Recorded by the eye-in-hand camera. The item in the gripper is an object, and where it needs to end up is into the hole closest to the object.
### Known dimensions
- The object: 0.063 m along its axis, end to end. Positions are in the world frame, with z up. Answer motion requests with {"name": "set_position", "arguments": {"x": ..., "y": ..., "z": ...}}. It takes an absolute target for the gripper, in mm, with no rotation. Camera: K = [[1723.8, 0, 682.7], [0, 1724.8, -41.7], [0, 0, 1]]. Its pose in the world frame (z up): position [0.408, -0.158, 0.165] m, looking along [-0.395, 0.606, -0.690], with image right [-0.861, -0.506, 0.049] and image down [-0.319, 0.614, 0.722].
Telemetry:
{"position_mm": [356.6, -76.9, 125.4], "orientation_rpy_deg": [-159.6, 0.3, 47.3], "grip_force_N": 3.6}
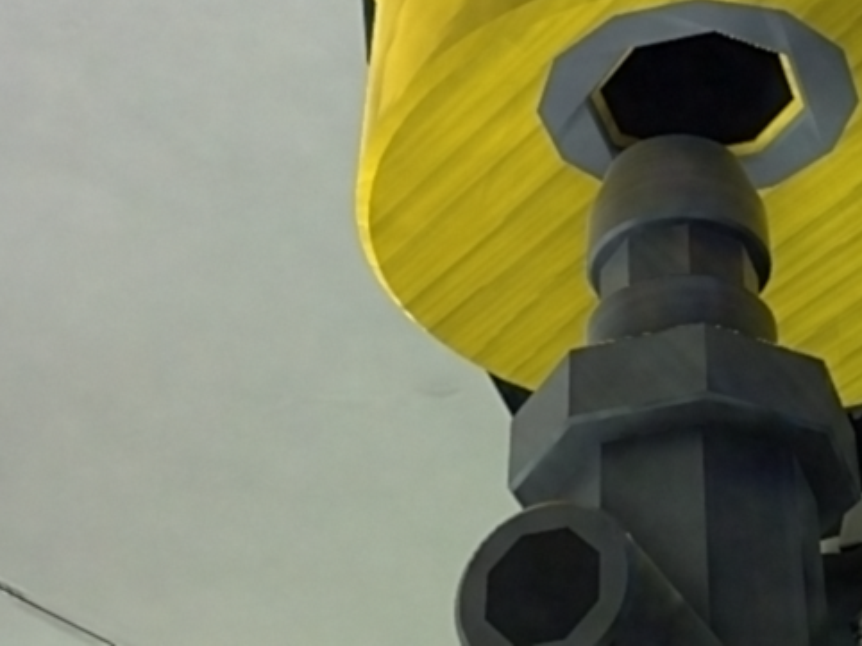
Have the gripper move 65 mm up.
{"name": "set_position", "arguments": {"x": 356.6, "y": -76.9, "z": 190.4}}
